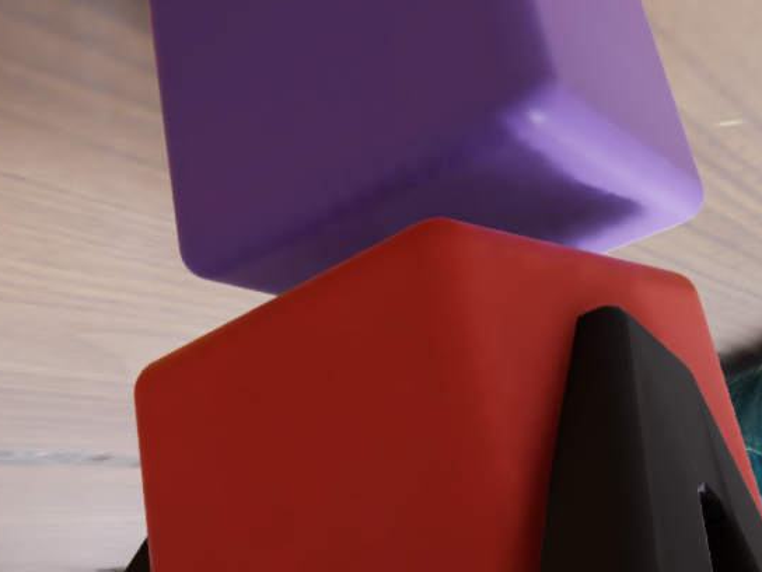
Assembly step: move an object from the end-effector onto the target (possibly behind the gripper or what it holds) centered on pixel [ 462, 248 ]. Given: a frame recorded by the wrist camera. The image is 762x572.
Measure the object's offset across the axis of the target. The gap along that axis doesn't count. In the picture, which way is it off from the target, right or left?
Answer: left
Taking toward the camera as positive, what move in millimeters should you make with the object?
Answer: -1 mm
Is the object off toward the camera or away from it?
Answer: toward
